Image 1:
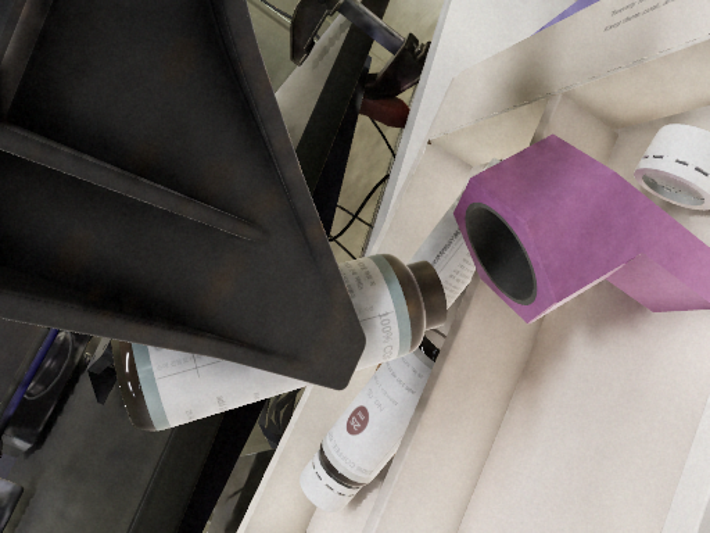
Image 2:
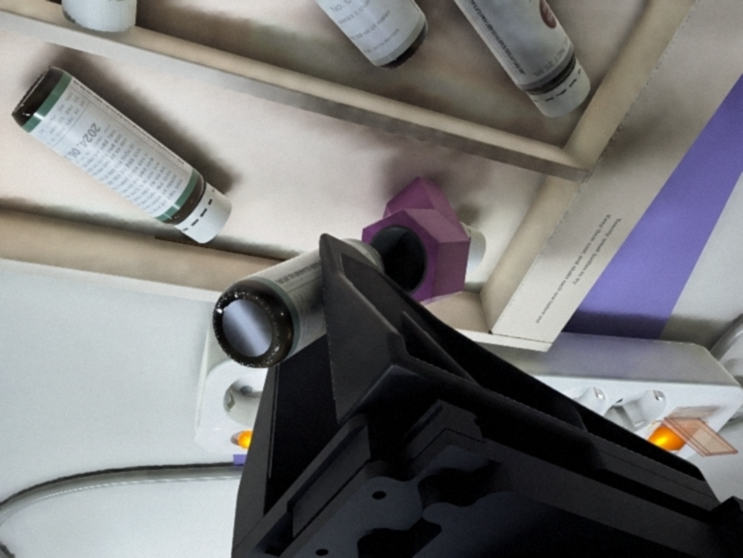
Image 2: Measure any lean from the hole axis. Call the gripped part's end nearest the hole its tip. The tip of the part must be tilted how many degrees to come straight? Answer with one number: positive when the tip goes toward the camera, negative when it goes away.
+10°

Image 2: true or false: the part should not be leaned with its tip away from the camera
true

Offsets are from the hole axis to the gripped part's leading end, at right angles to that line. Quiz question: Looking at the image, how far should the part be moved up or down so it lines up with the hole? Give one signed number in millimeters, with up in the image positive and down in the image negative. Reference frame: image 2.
+1 mm

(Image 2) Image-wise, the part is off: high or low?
Low

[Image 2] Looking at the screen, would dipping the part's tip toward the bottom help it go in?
Yes
